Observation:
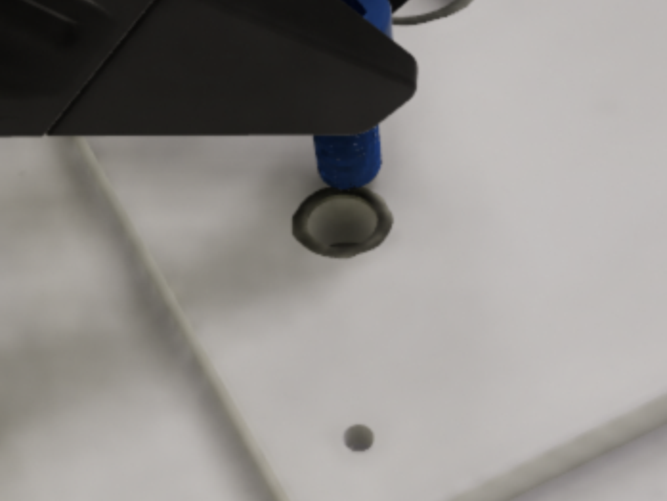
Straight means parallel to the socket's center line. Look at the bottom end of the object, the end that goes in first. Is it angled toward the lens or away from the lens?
away
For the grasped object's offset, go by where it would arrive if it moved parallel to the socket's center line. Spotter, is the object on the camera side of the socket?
No
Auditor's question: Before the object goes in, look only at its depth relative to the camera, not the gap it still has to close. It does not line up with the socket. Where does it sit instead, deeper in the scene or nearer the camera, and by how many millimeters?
Deeper in the scene, 7.3 mm
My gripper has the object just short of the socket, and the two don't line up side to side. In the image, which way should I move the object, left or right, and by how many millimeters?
Left, 1.5 mm
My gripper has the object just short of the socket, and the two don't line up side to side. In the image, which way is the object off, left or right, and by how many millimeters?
Right, 1.5 mm
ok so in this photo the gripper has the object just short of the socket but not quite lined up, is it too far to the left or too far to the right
too far to the right
